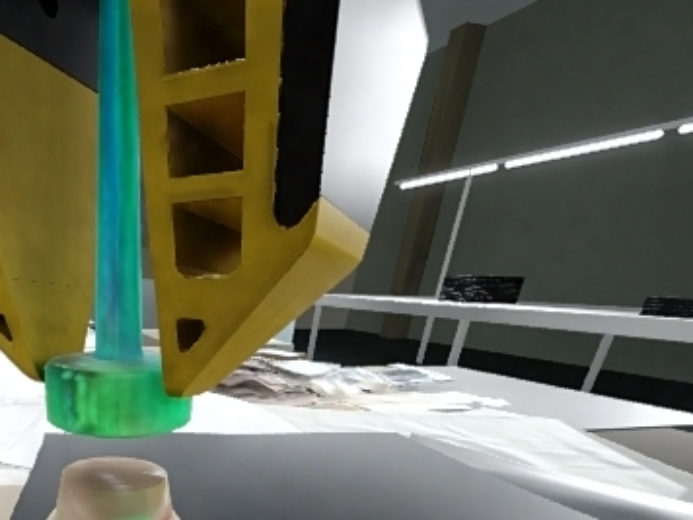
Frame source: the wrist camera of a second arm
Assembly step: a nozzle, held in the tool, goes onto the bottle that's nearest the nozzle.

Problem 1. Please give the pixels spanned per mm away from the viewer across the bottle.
1.4

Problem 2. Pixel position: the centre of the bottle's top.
[114, 472]

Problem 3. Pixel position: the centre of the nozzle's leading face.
[119, 419]

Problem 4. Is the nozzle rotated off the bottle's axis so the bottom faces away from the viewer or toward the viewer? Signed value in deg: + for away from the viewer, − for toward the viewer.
1

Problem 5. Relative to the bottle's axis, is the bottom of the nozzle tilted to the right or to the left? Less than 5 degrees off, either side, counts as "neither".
neither

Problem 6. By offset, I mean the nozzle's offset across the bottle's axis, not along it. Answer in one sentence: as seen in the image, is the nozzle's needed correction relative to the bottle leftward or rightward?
Its needed correction is leftward.

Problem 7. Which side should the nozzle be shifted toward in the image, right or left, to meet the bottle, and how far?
Left, 1 mm

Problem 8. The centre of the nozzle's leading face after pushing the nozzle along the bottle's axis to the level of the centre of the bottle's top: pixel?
[118, 470]

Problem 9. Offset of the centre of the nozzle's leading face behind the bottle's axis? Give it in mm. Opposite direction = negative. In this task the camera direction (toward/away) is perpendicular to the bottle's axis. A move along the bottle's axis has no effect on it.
1

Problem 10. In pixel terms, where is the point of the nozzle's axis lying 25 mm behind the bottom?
[118, 292]

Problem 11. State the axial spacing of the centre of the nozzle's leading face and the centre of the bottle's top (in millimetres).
12
